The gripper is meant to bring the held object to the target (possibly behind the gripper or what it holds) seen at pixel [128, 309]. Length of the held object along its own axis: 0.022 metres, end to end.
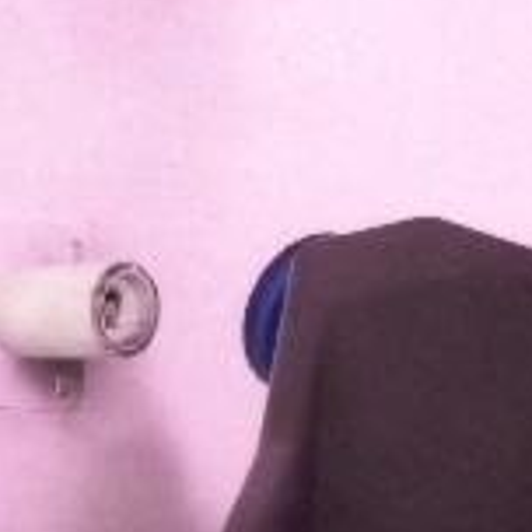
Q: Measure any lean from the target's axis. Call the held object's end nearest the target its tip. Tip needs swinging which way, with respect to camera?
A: Toward the camera.
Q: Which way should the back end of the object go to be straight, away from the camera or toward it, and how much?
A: Away from the camera, 9 degrees.
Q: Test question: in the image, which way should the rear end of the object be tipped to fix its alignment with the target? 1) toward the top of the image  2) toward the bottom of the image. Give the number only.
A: 1
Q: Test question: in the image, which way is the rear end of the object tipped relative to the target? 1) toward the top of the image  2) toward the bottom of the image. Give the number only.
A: 2
